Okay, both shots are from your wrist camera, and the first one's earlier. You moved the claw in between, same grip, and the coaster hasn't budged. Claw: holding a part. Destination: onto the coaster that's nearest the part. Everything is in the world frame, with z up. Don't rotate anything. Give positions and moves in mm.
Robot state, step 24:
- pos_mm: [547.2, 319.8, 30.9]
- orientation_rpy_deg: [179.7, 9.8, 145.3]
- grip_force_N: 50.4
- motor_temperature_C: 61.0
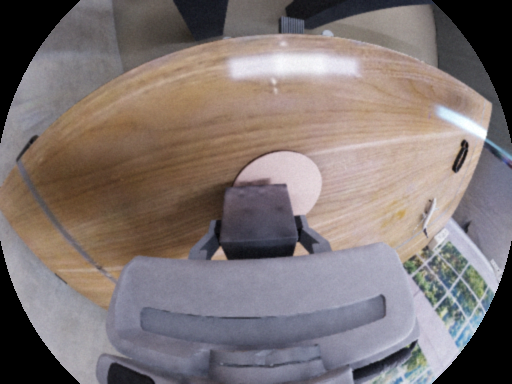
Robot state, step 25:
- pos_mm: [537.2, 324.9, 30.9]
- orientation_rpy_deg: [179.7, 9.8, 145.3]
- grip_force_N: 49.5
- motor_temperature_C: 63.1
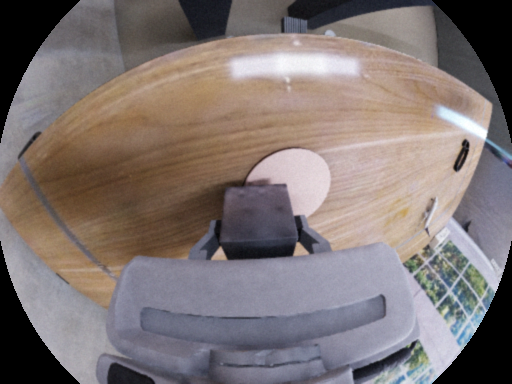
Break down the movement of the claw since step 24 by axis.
[-10.0, 5.1, 0.0]
